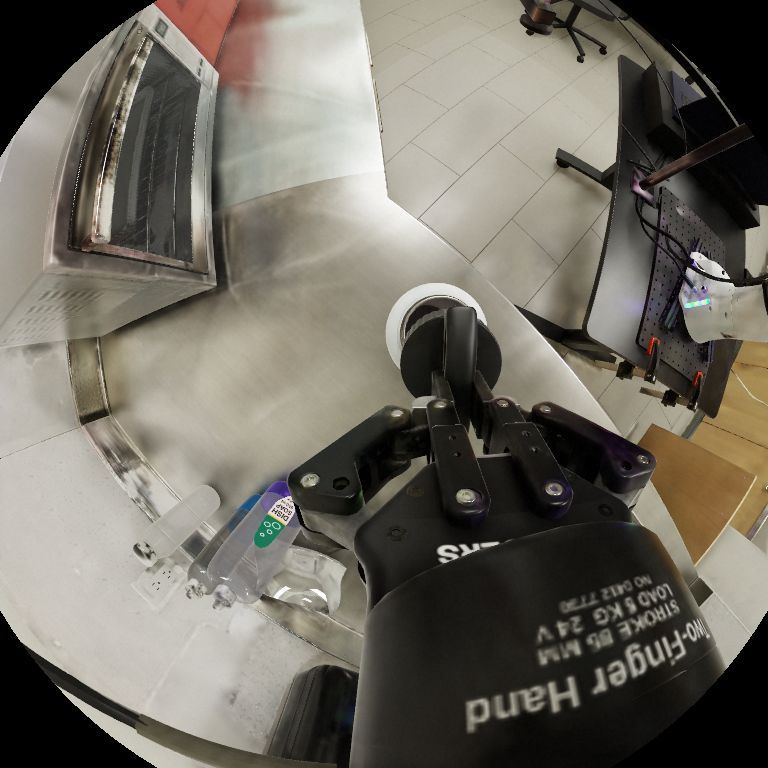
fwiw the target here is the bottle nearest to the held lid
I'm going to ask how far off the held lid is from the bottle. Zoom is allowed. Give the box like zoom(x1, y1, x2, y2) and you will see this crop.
zoom(360, 250, 570, 460)
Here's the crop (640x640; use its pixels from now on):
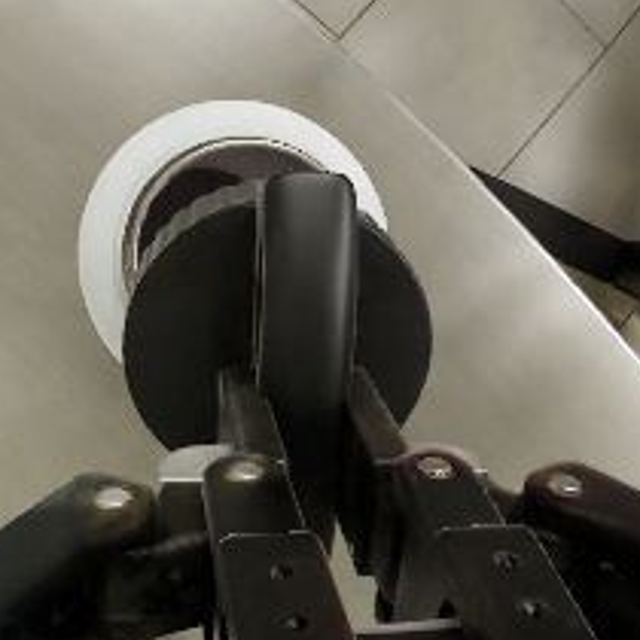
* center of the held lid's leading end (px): (271, 321)
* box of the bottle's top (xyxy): [127, 137, 365, 377]
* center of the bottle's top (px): (249, 258)
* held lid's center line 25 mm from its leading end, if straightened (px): (286, 331)
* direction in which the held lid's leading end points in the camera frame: [0.11, -0.43, 0.90]
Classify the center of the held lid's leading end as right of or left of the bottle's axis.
right
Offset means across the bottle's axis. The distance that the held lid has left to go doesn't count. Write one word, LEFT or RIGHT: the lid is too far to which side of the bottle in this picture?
RIGHT
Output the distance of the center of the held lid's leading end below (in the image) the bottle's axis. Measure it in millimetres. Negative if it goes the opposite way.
+14.5
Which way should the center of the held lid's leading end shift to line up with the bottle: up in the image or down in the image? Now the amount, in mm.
14.5 mm up
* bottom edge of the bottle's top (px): (246, 379)
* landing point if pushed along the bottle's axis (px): (265, 317)
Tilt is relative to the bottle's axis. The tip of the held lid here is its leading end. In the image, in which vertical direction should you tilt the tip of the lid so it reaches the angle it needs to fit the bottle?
Down
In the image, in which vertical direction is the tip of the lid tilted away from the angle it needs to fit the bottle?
Up
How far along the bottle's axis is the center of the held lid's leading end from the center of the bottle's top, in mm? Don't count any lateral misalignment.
Hard to tell when looking along the axis: probably 0 to 22 mm. A look from the side would help.
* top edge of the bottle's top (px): (249, 137)
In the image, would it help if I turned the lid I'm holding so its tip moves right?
No
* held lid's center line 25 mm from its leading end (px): (282, 362)
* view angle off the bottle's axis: 6°
